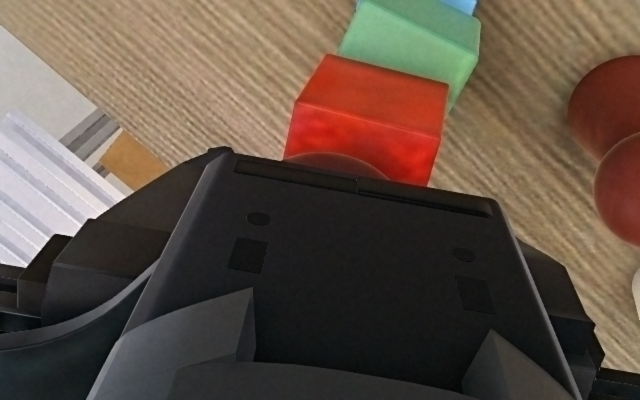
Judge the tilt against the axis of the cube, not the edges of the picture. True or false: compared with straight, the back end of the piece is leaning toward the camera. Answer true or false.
false

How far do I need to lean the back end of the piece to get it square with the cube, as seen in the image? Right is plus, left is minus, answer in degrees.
-9°

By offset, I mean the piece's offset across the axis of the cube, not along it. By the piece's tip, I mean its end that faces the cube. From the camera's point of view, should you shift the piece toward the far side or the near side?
The near side

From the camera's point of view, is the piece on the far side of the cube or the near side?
The far side

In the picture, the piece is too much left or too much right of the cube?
Too much left
